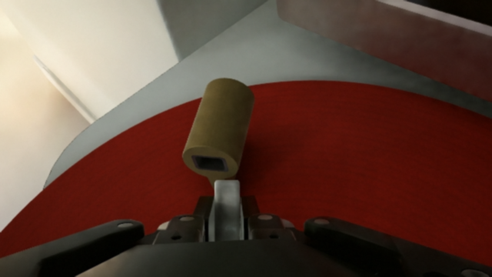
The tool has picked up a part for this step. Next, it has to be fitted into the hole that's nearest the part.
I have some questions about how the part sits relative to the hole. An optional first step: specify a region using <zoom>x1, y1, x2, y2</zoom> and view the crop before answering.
<zoom>170, 150, 290, 270</zoom>
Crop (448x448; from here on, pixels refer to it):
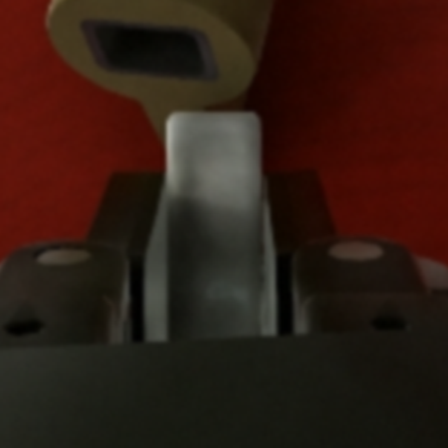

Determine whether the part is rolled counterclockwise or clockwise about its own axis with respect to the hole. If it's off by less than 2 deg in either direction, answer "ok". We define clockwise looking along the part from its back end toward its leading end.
clockwise

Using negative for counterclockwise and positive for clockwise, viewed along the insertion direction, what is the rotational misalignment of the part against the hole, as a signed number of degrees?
+11°

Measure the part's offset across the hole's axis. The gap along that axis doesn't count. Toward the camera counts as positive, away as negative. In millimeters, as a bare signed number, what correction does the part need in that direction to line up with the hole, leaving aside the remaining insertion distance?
8

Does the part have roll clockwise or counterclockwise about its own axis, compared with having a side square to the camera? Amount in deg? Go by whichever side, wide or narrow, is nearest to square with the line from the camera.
0 deg

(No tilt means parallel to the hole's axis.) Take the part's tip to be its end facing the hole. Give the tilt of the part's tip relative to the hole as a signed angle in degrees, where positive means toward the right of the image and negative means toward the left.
-13°

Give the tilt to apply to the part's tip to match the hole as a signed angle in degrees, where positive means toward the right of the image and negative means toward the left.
+13°

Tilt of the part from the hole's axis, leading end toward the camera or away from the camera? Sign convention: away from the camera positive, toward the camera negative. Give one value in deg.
-5

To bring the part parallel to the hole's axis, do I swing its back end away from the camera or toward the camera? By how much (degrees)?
toward, 5 deg

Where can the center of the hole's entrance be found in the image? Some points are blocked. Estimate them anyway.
[150, 50]

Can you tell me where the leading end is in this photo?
[213, 120]

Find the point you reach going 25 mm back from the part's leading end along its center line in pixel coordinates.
[214, 311]

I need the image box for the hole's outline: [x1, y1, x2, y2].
[91, 24, 208, 76]

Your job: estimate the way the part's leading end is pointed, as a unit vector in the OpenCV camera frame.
[-0.03, -0.87, 0.49]

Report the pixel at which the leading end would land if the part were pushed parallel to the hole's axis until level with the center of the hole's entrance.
[218, 99]

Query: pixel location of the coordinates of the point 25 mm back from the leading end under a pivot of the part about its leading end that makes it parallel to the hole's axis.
[168, 300]
